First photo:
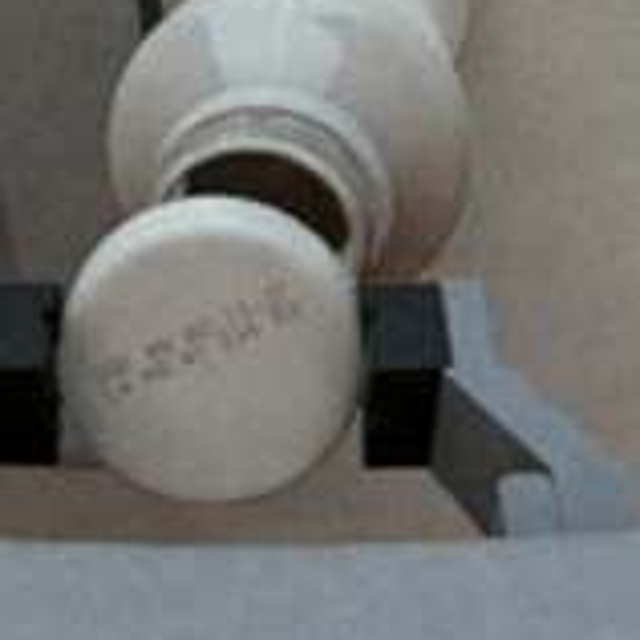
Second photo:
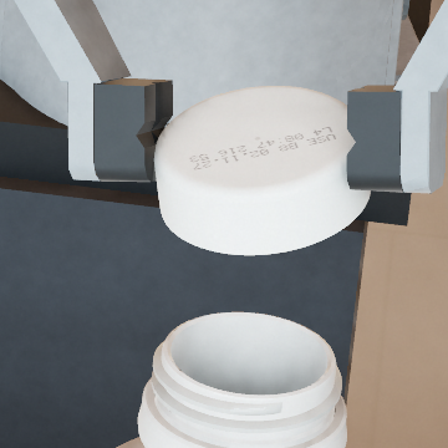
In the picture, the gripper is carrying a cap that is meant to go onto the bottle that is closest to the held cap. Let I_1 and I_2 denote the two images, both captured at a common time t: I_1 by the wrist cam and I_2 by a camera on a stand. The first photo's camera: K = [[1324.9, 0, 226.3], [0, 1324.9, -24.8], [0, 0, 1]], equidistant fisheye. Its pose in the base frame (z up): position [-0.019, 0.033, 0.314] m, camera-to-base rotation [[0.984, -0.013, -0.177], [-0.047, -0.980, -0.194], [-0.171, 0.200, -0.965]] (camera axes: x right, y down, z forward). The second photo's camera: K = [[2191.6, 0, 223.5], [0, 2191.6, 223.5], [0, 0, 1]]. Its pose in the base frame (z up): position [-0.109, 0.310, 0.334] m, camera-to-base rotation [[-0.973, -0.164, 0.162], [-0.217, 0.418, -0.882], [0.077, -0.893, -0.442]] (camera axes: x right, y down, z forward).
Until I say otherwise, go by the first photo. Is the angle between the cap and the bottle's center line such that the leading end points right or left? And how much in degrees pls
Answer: 5 degrees left
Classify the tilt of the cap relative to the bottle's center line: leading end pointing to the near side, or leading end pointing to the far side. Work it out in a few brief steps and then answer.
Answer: Leading end at (213, 340)
10 mm back along its center line: (211, 364)
If it were straight, that would be at (198, 376)
The difference has a component of 14.7 px to the near side
At about 6.9 px/mm, that's 14.7 / 6.9 = 2.1 mm
Its back end leans asin(2.1 / 10) = 12° that way, so its leading end points to the far side
Final answer: far side
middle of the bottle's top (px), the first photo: (253, 243)
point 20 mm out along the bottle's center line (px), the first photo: (232, 299)
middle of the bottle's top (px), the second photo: (249, 352)
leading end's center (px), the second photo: (265, 196)
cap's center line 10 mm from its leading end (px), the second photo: (259, 150)
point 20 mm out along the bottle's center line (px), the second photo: (258, 258)
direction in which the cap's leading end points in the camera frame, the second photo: [0.11, 0.83, 0.55]
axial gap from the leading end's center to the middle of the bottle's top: 33.0 mm
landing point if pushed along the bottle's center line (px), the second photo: (250, 353)
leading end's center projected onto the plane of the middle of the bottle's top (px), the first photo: (252, 242)
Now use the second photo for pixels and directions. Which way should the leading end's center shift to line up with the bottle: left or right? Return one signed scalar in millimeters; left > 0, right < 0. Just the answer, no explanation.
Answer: +0.2
